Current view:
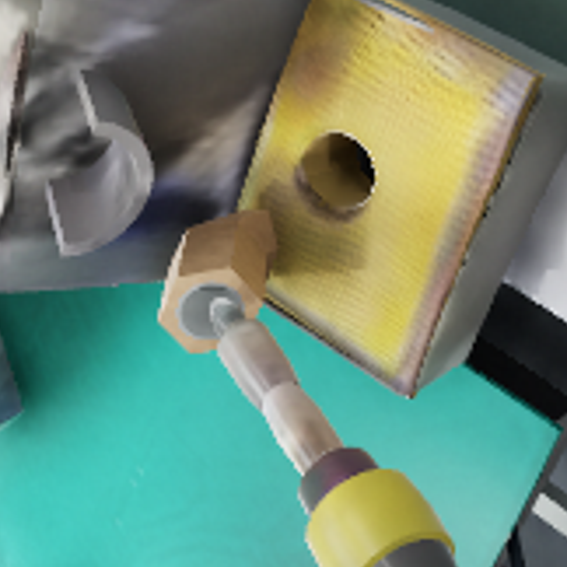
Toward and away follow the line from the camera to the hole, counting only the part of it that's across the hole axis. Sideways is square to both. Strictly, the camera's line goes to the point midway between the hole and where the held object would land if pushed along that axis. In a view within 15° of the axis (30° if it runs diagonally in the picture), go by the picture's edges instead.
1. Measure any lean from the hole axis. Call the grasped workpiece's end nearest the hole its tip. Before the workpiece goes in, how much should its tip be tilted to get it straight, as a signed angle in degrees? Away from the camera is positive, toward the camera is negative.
+2.0°
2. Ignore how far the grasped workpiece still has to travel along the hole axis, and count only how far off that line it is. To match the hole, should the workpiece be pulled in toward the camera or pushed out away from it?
Pushed out
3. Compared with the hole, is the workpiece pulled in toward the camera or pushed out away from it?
Pulled in
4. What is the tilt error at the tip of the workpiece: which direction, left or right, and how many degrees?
Left, 22.3°
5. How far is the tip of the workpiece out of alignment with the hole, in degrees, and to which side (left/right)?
22.3 degrees, left
